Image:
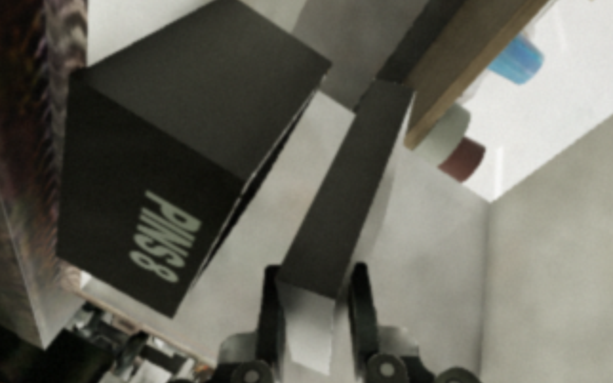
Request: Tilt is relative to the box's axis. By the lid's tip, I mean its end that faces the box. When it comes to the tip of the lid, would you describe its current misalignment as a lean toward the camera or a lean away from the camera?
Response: Away

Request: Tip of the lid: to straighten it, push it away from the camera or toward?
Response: Toward

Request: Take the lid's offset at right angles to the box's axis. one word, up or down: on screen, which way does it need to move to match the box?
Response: down

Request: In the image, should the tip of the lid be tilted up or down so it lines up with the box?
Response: up
